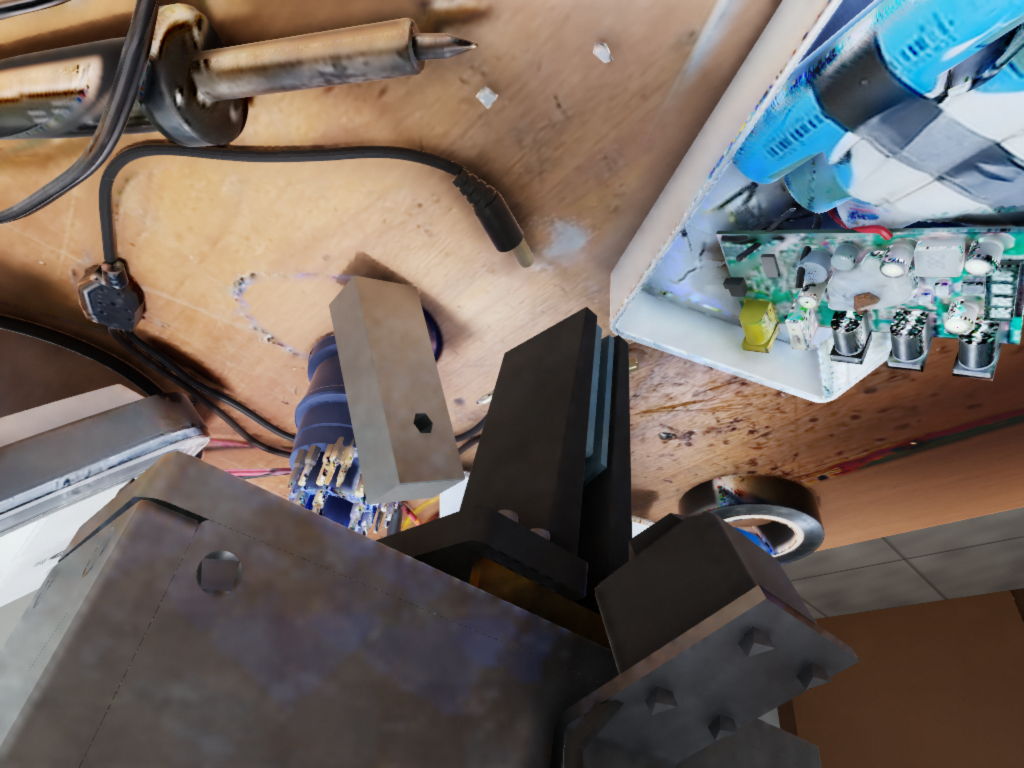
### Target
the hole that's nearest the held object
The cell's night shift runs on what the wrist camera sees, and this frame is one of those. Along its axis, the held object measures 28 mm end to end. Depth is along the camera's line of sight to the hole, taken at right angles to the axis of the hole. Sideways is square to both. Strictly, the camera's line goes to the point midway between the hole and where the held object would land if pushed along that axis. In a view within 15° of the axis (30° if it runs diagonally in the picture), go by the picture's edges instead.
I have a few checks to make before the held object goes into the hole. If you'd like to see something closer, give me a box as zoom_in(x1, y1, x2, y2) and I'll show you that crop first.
zoom_in(400, 370, 540, 510)
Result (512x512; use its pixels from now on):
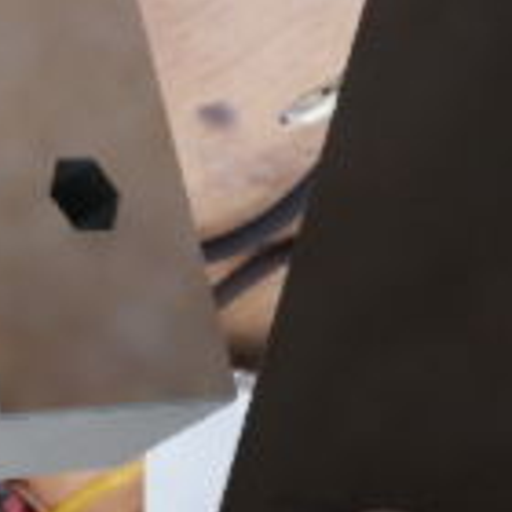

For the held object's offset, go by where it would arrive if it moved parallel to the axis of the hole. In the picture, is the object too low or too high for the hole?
It's too low in the picture.

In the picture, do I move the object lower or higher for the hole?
Move it higher in the picture.

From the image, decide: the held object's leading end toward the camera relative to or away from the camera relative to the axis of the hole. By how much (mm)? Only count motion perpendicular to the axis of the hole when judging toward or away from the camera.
away, 3.5 mm

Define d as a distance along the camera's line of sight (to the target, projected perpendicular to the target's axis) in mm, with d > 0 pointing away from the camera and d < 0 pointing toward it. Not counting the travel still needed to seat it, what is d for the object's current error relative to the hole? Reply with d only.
3.5

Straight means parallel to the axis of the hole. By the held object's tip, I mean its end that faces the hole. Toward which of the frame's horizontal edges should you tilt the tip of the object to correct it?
Toward the bottom edge

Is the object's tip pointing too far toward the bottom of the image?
No
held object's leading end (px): (281, 122)
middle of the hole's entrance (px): (85, 194)
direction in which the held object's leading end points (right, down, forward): [-0.68, 0.35, 0.64]
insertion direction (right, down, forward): [-0.63, 0.43, 0.65]
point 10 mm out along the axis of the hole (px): (147, 148)
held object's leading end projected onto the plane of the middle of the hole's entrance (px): (140, 220)
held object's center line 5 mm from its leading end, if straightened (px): (318, 97)
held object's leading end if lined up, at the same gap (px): (224, 93)
